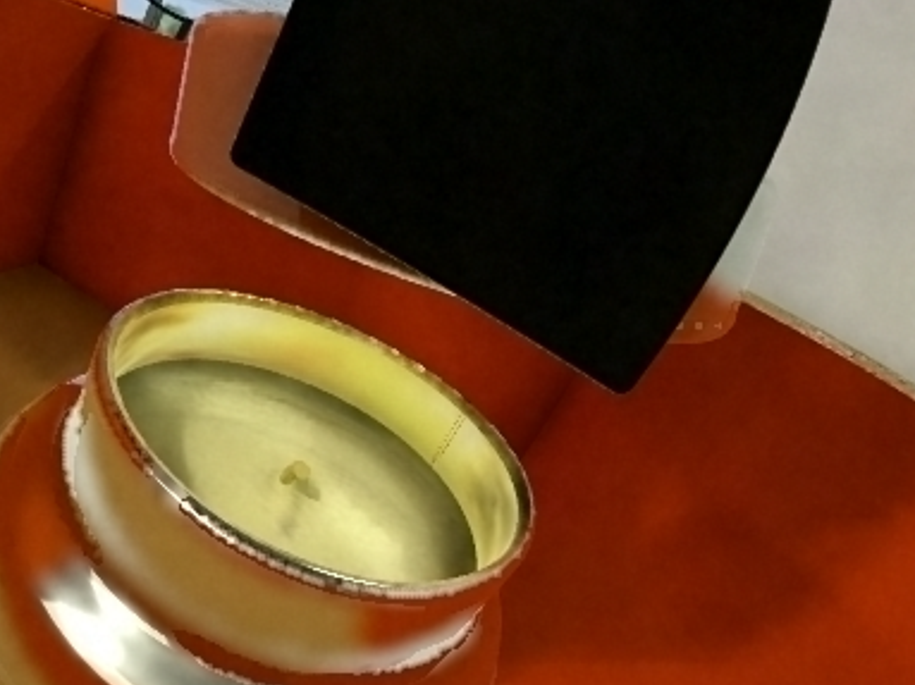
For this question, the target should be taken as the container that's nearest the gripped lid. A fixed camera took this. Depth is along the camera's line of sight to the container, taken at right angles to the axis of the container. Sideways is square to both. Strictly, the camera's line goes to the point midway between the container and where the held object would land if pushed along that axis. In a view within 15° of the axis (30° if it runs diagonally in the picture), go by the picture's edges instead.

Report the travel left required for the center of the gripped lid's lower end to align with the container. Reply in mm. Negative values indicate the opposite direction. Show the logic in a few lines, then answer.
Leading end at (460, 202), container at (335, 403)
Gap along the axis ≈ 28.1 mm
Pushed straight on, it lands at (355, 409)
Its miss has a component of 20.4 px right
Scale that way ≈ 8.05 px/mm
Offset = 20.4 / 8.05 = 2.5 mm
=> 2.5
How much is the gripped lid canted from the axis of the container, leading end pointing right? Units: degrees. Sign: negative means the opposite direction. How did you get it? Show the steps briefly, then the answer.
Leading end at (460, 202)
10 mm back along its center line: (484, 114)
If it were straight, that would be at (496, 120)
The difference has a component of 13.3 px left
At about 9.13 px/mm, that's 13.3 / 9.13 = 1.5 mm
Its upper end leans asin(1.5 / 10) = 9° that way, so its leading end points right
=> 9
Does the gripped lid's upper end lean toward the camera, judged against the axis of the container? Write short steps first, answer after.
If it were straight, the gripped lid would be seen about 88° from end-on
It's seen about 80° from end-on
Its upper end leans 88 - 80 = 8° toward the camera, so its leading end points away from the camera
=> Yes
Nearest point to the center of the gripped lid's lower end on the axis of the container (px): (439, 192)
